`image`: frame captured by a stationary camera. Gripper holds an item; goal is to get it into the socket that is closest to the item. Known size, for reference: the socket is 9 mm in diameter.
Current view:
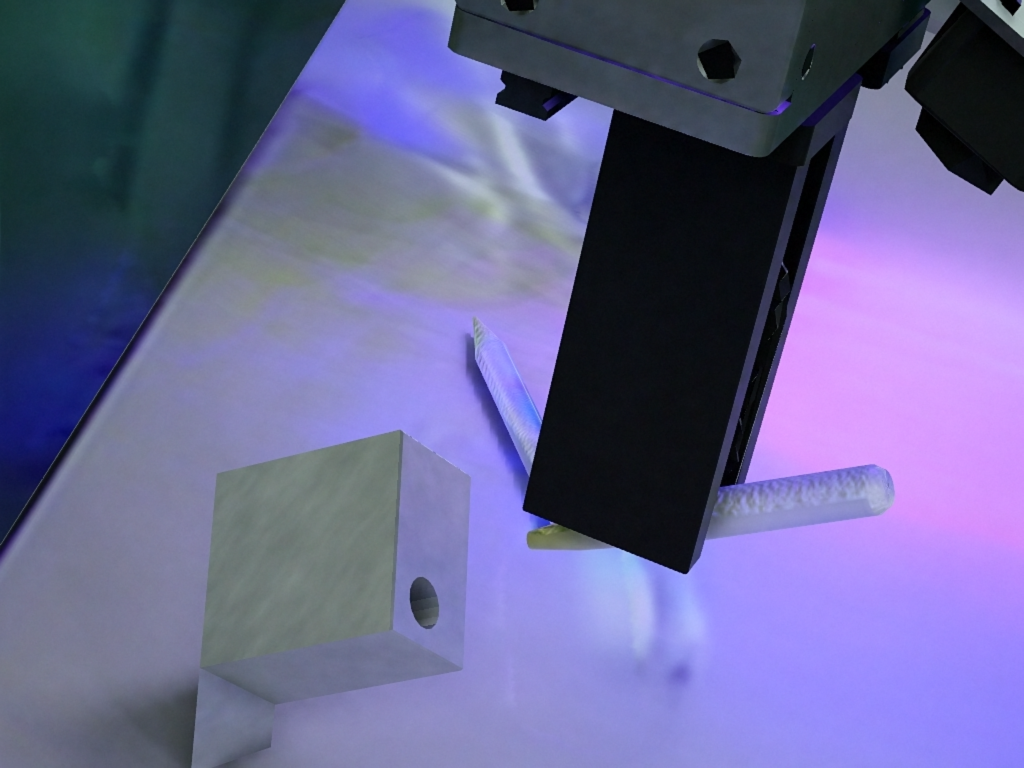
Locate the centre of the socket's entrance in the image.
[424, 602]

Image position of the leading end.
[528, 540]

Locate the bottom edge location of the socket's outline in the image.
[429, 629]

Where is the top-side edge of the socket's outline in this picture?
[419, 576]

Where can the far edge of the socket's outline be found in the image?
[438, 599]

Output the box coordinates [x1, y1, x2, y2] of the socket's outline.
[409, 576, 439, 629]

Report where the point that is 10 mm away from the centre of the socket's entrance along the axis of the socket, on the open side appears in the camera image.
[473, 593]

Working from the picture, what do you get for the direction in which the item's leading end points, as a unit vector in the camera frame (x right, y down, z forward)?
[-0.88, 0.15, 0.46]

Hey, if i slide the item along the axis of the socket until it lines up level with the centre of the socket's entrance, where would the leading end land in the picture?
[408, 566]

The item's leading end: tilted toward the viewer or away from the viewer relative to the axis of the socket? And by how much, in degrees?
Toward, 2 degrees

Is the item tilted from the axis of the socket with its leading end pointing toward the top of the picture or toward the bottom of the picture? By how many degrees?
Up, 3 degrees

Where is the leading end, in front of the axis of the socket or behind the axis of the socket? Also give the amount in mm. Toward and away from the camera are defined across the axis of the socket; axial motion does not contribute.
In front, 2.7 mm
